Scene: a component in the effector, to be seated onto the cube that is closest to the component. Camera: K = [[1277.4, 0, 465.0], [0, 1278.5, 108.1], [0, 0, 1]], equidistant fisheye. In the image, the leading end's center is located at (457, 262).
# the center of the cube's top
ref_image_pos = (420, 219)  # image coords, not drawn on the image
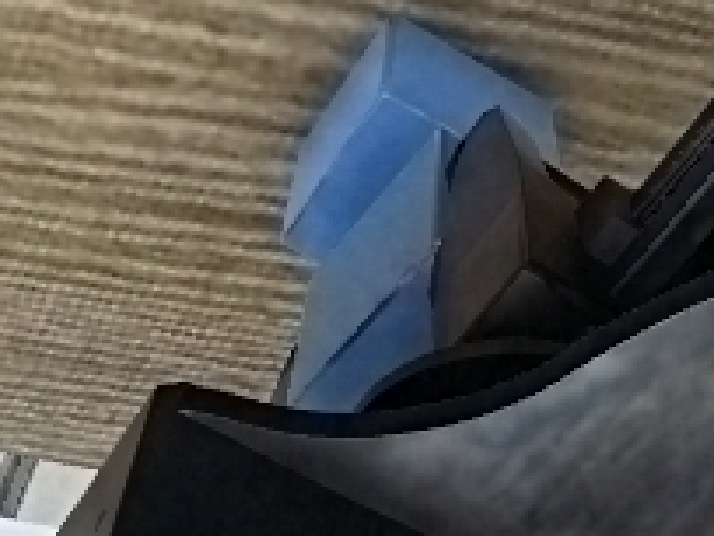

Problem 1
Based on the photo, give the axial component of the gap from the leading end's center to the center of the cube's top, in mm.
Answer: 10.7

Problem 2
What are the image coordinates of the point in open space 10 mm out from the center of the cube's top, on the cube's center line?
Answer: (418, 258)

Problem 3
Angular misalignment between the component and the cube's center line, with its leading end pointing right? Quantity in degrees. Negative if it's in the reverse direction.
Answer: 1

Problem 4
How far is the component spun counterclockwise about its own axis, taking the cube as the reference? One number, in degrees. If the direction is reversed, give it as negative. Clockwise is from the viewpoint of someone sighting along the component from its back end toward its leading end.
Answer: -6

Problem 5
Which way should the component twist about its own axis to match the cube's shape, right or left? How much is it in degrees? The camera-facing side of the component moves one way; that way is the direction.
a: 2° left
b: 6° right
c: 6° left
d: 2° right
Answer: c

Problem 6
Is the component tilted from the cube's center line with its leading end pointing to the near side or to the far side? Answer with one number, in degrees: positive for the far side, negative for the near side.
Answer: 1

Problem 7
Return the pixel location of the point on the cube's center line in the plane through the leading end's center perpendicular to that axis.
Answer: (418, 260)

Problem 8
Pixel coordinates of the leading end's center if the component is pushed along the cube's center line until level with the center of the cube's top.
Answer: (457, 221)

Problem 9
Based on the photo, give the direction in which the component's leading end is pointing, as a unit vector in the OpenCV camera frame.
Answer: [0.00, -0.42, 0.91]

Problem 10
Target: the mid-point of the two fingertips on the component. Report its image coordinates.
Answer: (459, 287)
